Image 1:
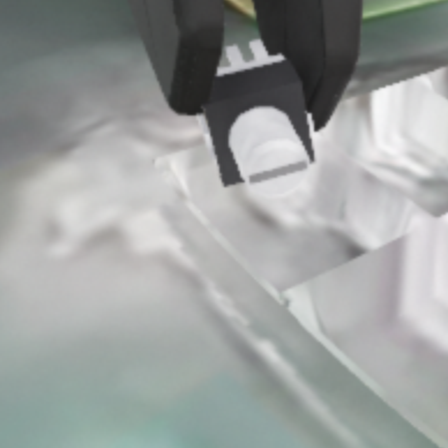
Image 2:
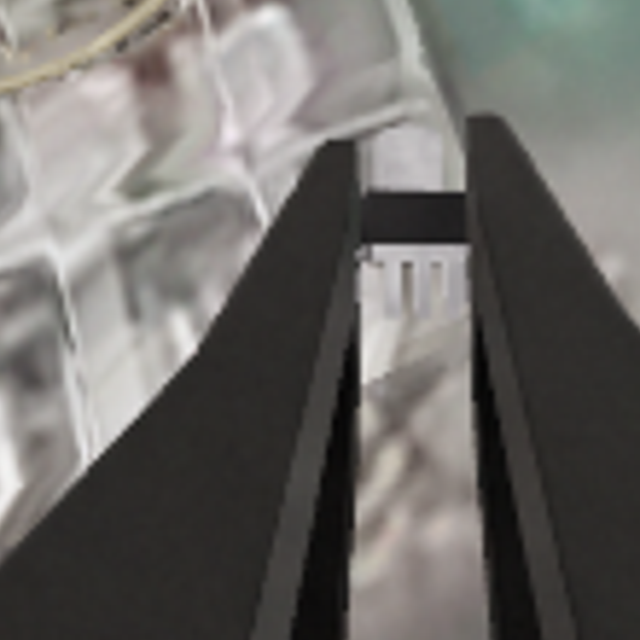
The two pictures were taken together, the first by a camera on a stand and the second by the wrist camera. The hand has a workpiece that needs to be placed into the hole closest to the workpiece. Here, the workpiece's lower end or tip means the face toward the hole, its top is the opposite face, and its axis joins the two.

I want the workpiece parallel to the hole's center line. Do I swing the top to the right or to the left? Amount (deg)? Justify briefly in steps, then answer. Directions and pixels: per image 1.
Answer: Lower end at [264, 162]
10 mm back along its center line: [246, 77]
If it were straight, that would be at [265, 73]
The difference has a component of 18.7 px to the left
At about 10.45 px/mm, that's 18.7 / 10.45 = 1.8 mm
Its top leans asin(1.8 / 10) = 10° that way, so its lower end points to the right
Answer: Right, 10 deg
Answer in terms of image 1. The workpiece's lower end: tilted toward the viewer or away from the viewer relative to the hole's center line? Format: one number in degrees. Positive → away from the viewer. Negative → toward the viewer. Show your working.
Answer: Lower end at [264, 162]
10 mm back along its center line: [246, 77]
If it were straight, that would be at [265, 73]
The difference has a component of 3.4 px toward the viewer
At about 4.75 px/mm, that's 3.4 / 4.75 = 0.7 mm
Its top leans asin(0.7 / 10) = 4° that way, so its lower end points away from the viewer
Answer: 4
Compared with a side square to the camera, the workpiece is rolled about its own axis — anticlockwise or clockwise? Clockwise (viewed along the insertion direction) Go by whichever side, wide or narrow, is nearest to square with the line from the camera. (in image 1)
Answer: Anticlockwise
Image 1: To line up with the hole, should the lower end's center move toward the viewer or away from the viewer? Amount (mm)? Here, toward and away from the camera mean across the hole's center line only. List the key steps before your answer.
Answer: Lower end at [264, 162], hole at [288, 193]
Gap along the axis ≈ 2.7 mm
Pushed straight in, it lands at [264, 184]
Its miss has a component of 8.3 px away from the viewer
Scale that way ≈ 5.54 px/mm
Offset = 8.3 / 5.54 = 1.5 mm
Answer: Toward, 1.5 mm
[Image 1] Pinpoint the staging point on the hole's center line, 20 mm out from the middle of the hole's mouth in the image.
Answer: [294, 9]
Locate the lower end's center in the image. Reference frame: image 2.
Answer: [398, 238]
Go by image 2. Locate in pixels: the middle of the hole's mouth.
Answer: [376, 220]
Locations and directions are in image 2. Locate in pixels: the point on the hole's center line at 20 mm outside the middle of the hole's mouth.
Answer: [380, 176]
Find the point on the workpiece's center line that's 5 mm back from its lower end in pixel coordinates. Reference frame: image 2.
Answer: [410, 227]
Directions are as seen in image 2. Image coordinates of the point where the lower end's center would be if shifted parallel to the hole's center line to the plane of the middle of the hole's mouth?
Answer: [397, 243]
